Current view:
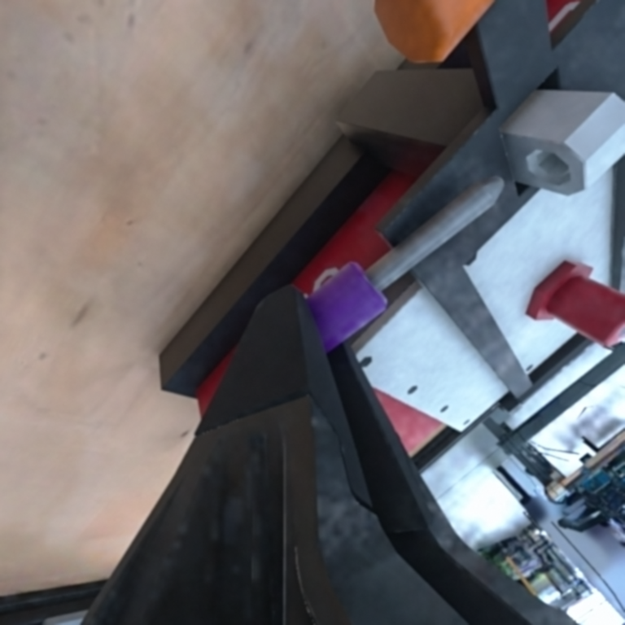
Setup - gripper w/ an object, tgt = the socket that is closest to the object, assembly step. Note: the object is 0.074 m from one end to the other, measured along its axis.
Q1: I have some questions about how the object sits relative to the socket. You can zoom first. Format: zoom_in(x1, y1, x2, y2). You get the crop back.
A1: zoom_in(325, 110, 625, 410)
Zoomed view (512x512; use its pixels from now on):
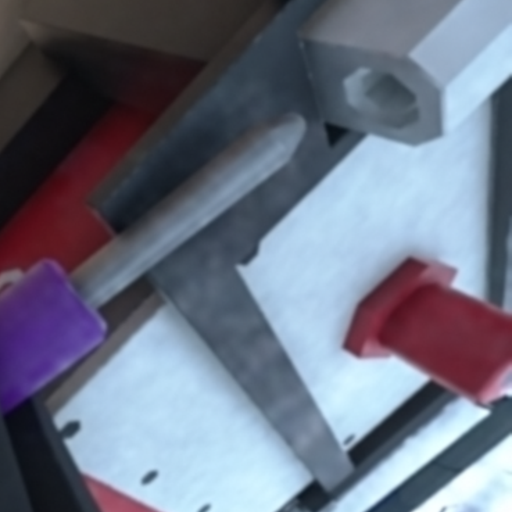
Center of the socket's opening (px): (381, 99)
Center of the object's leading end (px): (299, 120)
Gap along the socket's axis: 11 mm
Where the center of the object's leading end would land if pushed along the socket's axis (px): (371, 48)
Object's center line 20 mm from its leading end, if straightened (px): (179, 241)
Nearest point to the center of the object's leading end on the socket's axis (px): (314, 164)
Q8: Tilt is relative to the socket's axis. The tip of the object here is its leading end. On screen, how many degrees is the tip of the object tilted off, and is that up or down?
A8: 8.5°, down
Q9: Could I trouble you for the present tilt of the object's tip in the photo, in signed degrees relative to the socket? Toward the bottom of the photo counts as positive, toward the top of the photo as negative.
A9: +8.5°
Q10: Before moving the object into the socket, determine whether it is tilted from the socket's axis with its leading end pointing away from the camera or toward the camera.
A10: Toward
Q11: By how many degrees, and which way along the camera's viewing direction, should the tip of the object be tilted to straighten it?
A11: 4.5° away from the camera
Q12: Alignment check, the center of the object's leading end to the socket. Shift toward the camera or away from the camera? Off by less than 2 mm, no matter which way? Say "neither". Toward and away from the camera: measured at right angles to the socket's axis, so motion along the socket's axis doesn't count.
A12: Away
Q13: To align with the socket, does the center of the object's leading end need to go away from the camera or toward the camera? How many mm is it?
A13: 7 mm away
